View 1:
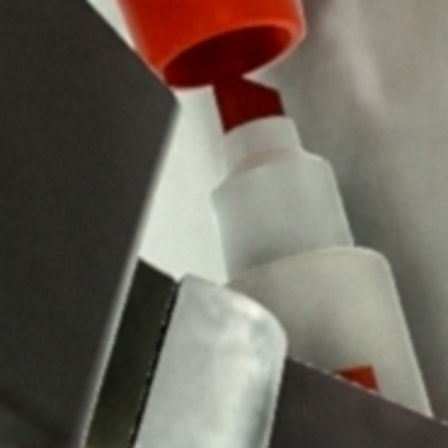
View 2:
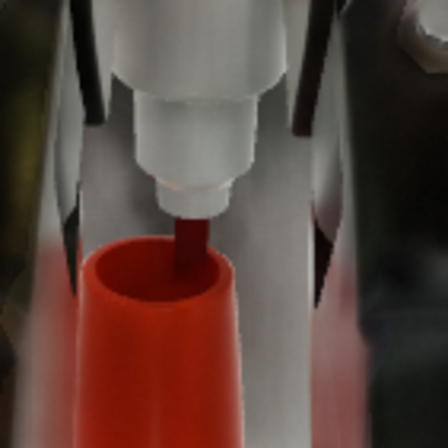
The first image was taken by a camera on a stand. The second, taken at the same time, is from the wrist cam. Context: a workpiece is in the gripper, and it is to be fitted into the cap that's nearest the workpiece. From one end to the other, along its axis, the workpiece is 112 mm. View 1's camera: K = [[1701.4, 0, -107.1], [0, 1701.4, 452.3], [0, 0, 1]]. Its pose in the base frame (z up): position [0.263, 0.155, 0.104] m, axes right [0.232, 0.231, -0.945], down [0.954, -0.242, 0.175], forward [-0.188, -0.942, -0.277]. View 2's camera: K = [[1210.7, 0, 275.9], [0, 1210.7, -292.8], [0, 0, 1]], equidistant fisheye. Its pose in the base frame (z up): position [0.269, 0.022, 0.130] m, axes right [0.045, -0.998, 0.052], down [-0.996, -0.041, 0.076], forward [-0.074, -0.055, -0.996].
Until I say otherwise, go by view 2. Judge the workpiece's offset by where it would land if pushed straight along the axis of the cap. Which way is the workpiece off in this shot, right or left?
It's off to the right.
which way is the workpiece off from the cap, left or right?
right
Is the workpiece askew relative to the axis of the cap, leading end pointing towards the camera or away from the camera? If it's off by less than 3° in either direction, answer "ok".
ok
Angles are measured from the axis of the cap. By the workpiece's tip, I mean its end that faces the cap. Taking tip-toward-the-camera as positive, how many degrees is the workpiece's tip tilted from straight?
-2 degrees
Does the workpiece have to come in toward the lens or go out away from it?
in
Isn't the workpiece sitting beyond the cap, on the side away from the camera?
Yes
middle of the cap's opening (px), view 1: [225, 57]
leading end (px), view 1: [233, 76]
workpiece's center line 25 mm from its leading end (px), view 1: [298, 331]
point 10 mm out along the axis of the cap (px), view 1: [255, 158]
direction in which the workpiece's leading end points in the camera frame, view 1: [-0.20, -0.96, 0.20]
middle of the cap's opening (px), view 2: [157, 269]
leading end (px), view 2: [191, 254]
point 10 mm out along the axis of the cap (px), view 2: [158, 180]
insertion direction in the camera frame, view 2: [-0.04, 1.00, 0.08]
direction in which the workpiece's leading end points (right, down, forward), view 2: [-0.05, 0.99, 0.11]
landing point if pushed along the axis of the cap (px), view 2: [191, 260]
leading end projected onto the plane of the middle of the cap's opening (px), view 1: [231, 70]
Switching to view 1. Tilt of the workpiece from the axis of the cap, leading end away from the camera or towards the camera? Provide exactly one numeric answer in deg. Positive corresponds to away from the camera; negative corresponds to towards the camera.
1
